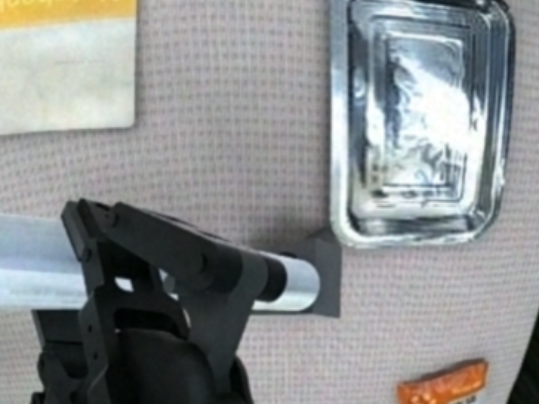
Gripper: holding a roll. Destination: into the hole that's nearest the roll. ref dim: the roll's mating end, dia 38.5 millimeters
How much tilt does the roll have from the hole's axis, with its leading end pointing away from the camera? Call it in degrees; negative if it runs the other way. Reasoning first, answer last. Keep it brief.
If it were straight, the roll would be seen about 38° from end-on
It's seen about 30° from end-on
Its rear end leans 38 - 30 = 8° nearer to the camera, so its leading end points further from the camera
Answer: +8
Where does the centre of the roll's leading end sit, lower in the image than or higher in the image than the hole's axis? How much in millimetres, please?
4.3 mm lower
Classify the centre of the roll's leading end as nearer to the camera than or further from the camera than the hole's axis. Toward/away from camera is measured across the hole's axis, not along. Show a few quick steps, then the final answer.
Leading end at (298, 285), hole at (283, 275)
Gap along the axis ≈ 9.4 mm
Pushed straight in, it lands at (305, 286)
Its miss has a component of 24.2 px nearer to the camera
Scale that way ≈ 0.97 px/mm
Offset = 24.2 / 0.97 = 24.9 mm
Answer: Nearer
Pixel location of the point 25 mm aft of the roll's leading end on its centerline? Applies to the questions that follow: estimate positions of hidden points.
(280, 283)
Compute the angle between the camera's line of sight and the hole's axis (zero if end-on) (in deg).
41
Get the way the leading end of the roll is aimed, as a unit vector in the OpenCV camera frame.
[0.59, 0.00, 0.81]
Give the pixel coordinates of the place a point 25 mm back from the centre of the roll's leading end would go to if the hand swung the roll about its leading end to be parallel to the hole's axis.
(277, 280)
